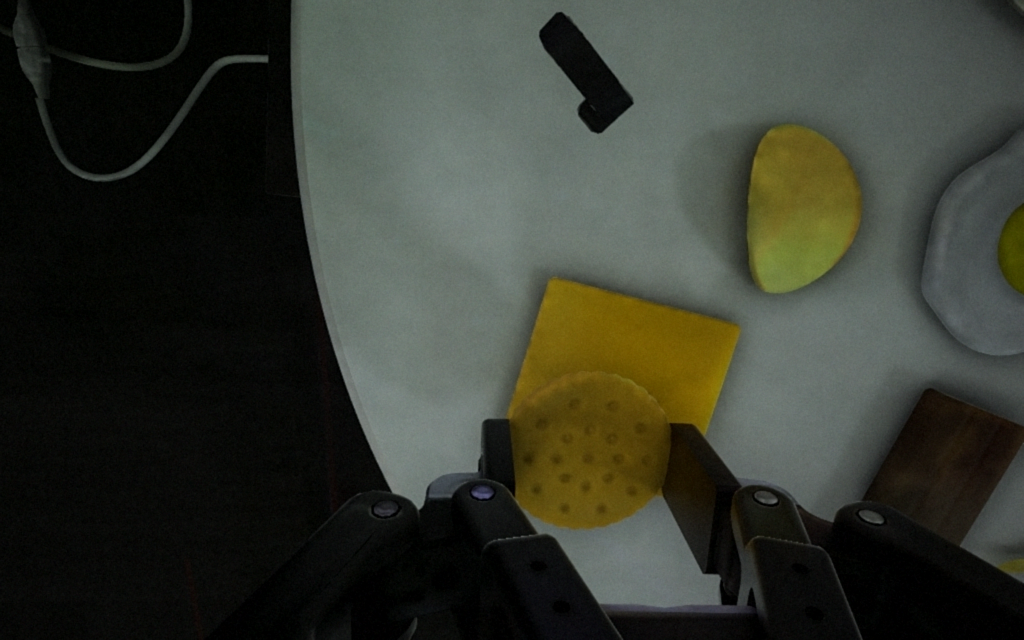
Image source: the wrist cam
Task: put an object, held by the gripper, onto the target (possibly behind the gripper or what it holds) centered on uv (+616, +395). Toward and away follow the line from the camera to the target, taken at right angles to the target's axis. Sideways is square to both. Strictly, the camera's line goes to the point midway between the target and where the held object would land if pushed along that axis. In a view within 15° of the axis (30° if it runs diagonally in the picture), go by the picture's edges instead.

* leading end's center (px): [584, 449]
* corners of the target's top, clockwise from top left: [545, 274], [745, 325], [681, 505], [493, 461]
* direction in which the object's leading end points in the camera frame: [-0.04, -0.35, 0.94]
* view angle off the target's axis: 22 degrees
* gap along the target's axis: 31.1 mm
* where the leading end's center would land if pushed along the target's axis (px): [572, 408]
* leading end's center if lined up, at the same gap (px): [636, 434]

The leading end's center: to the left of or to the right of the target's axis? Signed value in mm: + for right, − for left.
-14.8

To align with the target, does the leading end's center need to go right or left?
right

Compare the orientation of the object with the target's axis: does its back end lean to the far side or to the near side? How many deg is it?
far side, 7 degrees

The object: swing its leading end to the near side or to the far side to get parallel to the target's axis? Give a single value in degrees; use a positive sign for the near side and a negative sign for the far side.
-7
